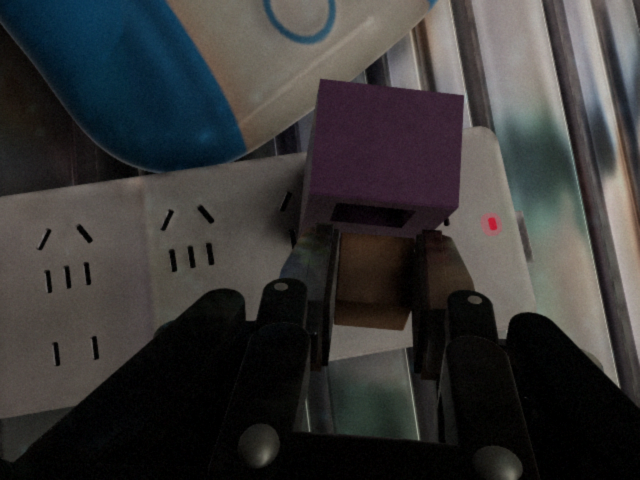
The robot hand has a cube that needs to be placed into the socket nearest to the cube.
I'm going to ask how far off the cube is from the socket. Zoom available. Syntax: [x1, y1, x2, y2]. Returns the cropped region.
[320, 170, 510, 360]
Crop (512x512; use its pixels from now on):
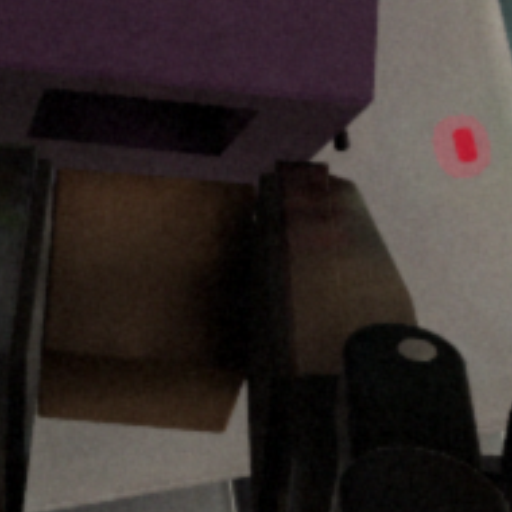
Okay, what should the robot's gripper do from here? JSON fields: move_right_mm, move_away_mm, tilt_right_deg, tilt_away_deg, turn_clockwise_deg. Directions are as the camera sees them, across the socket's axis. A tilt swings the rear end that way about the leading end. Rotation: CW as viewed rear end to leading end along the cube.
{"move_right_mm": -1.8, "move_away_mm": -3.6, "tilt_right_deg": -1, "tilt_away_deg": 13, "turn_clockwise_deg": 5}
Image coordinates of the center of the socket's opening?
(137, 124)
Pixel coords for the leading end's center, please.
(148, 215)
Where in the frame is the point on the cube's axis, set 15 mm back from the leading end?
(140, 352)
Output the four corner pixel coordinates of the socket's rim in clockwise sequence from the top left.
(45, 87), (260, 110), (219, 156), (26, 136)
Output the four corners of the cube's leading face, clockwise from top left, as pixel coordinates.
(56, 165), (256, 182), (232, 261), (50, 245)
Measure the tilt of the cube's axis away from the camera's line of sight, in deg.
65°
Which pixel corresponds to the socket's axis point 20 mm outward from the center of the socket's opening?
(122, 318)
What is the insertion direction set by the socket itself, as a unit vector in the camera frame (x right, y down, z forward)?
[0.09, -0.97, 0.21]
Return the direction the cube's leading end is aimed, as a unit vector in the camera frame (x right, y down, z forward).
[0.09, -0.90, 0.43]
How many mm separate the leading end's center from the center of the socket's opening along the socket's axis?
8.6 mm
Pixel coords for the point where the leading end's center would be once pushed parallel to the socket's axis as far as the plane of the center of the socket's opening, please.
(154, 133)
